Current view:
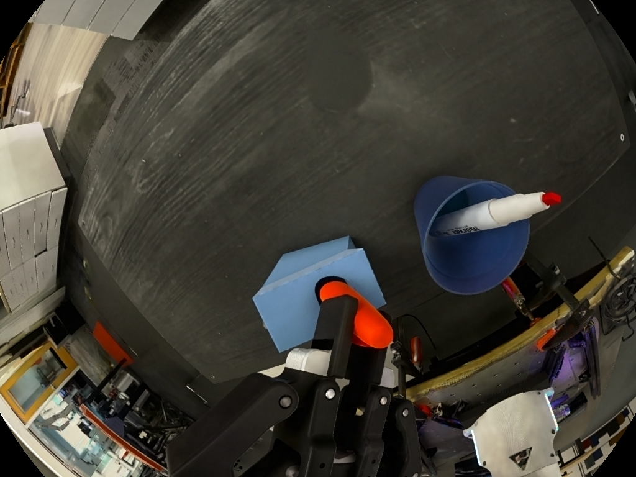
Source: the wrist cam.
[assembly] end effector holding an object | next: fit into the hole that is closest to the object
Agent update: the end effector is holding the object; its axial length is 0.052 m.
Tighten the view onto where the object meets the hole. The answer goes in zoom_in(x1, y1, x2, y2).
zoom_in(270, 230, 390, 350)
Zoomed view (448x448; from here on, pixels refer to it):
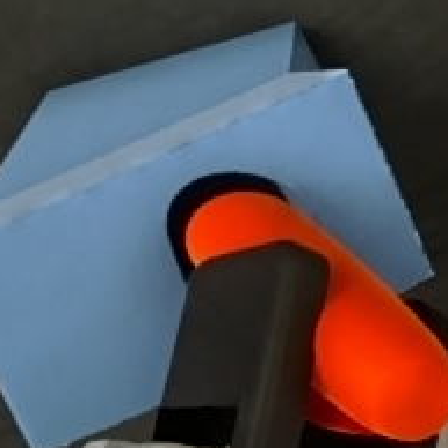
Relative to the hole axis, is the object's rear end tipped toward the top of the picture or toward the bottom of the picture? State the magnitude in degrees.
Down, 13°
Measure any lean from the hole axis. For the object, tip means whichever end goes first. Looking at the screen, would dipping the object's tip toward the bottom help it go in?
Yes
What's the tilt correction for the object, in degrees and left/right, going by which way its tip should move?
14° right
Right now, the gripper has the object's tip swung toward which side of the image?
Left
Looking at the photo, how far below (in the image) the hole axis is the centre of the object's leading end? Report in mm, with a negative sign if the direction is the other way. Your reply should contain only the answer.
-0.1
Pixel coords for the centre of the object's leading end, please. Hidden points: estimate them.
(247, 245)
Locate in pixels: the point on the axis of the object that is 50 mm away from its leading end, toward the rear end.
(414, 403)
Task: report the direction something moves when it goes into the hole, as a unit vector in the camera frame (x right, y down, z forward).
[-0.09, 0.06, 0.99]
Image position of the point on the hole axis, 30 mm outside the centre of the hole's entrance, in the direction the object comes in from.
(282, 279)
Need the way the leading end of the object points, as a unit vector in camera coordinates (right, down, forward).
[-0.32, -0.17, 0.93]
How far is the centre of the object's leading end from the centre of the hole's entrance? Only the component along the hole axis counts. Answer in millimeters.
Can't tell exactly when looking along the axis: roughly 0 to 14 mm. A look from the side would help.
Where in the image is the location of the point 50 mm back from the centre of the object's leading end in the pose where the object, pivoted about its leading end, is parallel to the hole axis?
(324, 323)
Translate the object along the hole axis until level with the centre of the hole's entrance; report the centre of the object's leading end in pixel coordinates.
(243, 241)
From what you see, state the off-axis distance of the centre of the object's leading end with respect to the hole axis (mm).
0.4 mm
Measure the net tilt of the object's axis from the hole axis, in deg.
19°
